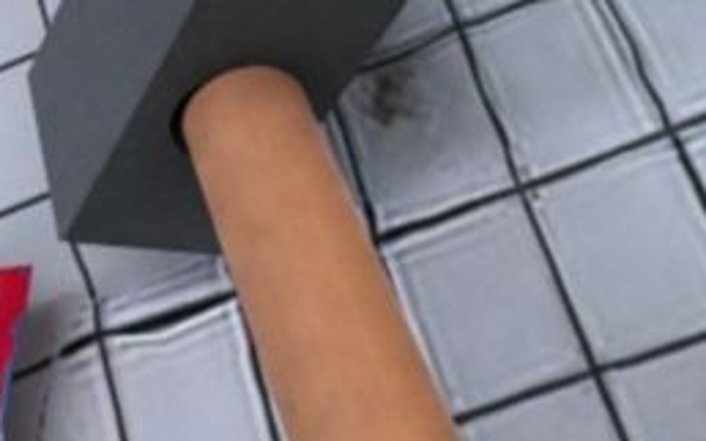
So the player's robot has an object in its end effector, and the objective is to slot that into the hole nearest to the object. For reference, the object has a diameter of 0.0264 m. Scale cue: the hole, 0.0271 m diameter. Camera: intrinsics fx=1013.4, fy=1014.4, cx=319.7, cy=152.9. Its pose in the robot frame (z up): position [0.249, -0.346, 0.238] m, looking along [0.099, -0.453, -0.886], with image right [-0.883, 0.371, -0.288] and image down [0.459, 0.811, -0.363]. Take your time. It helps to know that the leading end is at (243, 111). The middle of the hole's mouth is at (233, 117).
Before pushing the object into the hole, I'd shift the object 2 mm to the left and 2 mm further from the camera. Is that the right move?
Yes. It's already straight, so go ahead.
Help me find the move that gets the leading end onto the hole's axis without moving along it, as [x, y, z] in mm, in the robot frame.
[2.8, 0.3, -1.6]
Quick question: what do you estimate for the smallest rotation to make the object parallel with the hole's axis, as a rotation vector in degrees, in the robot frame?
[0, 0, -1]
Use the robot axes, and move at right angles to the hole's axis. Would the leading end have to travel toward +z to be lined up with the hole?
No
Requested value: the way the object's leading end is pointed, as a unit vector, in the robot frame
[0.01, -0.98, -0.19]
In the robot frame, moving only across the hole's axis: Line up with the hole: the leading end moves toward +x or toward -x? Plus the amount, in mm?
3 mm +x
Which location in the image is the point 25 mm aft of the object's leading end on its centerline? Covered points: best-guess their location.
(278, 201)
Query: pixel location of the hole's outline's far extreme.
(247, 156)
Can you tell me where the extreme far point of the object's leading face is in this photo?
(256, 149)
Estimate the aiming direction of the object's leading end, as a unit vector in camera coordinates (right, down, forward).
[-0.32, -0.72, 0.61]
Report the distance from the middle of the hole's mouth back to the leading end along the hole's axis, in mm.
1
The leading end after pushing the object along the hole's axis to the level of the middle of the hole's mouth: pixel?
(241, 107)
